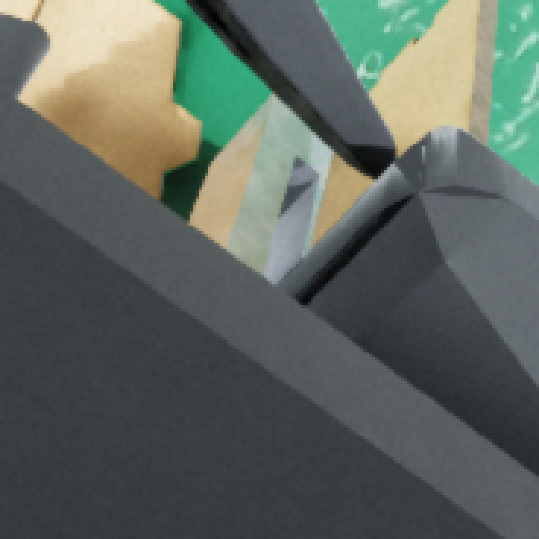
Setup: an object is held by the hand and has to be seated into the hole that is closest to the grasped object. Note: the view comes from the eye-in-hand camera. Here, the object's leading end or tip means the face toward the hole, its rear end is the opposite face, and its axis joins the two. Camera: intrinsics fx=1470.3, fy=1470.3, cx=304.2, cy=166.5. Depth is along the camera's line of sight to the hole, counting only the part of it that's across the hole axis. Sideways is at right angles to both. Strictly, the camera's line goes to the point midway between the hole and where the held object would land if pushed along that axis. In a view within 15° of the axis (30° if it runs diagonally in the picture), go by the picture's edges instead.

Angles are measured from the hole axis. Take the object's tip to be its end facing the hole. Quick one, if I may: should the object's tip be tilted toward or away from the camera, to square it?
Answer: Toward

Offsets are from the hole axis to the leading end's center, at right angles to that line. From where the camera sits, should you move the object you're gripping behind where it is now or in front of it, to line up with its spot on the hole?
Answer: In front

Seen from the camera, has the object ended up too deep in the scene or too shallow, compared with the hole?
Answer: Too deep

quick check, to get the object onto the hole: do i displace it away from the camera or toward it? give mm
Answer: toward the camera, 6.9 mm
